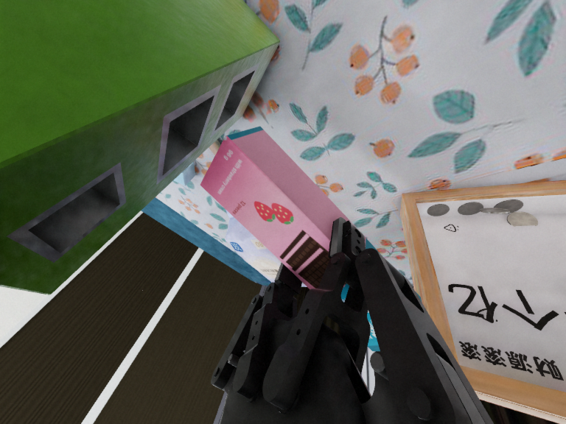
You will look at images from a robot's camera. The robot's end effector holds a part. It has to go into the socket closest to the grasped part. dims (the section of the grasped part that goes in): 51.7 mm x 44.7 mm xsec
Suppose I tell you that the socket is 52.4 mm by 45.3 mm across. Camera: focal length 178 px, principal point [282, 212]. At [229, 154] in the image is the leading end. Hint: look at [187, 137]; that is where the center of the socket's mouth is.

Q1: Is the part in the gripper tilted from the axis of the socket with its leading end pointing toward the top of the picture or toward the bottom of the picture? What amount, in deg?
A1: up, 9°
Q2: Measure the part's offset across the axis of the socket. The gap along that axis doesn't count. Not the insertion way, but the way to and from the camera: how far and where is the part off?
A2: 6.5 mm too far from the camera
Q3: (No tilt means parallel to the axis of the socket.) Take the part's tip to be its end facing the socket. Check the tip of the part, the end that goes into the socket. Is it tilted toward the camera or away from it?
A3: Away from it
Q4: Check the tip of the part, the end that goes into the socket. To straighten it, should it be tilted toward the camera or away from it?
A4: Toward the camera
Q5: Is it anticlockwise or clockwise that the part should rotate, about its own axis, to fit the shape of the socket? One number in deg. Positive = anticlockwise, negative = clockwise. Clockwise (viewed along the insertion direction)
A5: 8
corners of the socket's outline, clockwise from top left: [170, 122], [214, 94], [197, 145], [161, 176]
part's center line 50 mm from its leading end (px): [274, 199]
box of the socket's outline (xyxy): [161, 94, 214, 176]
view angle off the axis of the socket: 73°
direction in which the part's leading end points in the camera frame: [-0.70, -0.70, -0.11]
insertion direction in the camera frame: [-0.77, -0.55, -0.30]
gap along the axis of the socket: 0.0285 m
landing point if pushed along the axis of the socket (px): [196, 129]
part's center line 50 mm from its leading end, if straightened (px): [279, 192]
